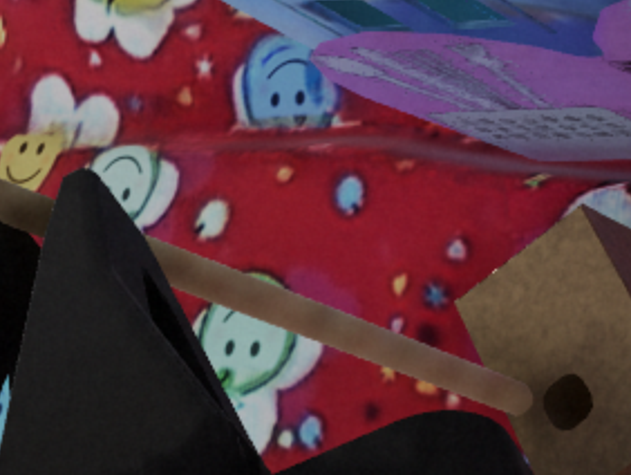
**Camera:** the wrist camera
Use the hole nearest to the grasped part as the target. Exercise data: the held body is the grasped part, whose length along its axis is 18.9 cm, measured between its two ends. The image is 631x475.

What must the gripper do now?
Move the grasped part 2.1 mm up in the image and 6.7 mm toward the camera. Then guide it straight in.
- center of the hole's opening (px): (567, 402)
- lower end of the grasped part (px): (521, 400)
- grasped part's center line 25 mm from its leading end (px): (427, 363)
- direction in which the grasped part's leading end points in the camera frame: [0.68, 0.34, 0.65]
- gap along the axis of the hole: 2.1 mm
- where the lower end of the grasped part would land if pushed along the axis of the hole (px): (528, 402)
